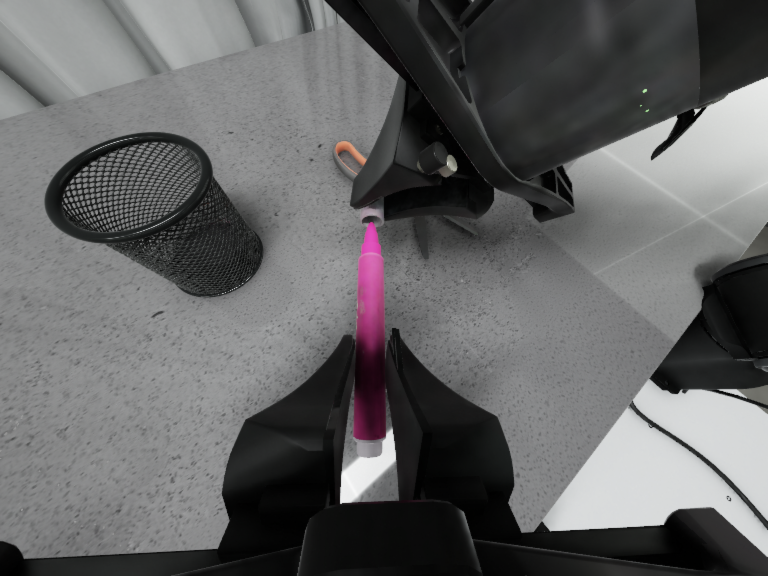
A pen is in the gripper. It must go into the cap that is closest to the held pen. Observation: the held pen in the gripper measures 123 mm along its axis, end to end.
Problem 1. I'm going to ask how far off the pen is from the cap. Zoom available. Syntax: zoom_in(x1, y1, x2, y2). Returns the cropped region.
zoom_in(330, 180, 430, 280)
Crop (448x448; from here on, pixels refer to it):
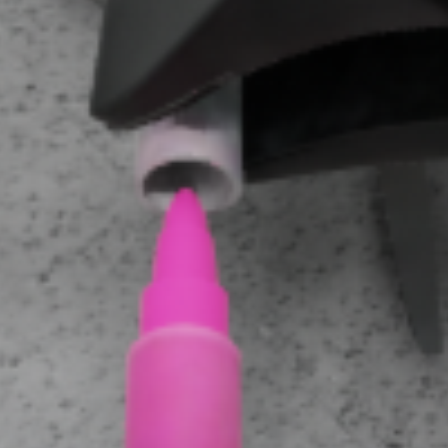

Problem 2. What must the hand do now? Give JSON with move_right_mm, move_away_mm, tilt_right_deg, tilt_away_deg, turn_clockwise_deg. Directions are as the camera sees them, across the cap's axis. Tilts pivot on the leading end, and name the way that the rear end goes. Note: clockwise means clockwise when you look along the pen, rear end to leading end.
{"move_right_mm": 0.2, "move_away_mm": 0.3, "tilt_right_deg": 0, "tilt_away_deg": 0, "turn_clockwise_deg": 0}

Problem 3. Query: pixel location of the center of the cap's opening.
(187, 188)

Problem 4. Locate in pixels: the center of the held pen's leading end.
(185, 190)

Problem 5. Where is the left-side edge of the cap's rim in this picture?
(141, 187)

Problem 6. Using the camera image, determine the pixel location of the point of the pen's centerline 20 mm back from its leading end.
(184, 318)

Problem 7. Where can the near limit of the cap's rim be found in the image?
(187, 159)

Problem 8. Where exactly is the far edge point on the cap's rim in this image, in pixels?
(187, 214)

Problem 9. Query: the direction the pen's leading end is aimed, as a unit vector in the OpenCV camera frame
[-0.01, -0.94, 0.35]

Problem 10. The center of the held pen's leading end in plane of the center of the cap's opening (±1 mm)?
Yes

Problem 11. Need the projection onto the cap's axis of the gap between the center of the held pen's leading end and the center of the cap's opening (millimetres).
0.6 mm

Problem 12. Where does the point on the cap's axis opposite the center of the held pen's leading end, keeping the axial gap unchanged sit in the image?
(187, 191)

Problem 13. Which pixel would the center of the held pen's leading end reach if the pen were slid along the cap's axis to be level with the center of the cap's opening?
(185, 186)
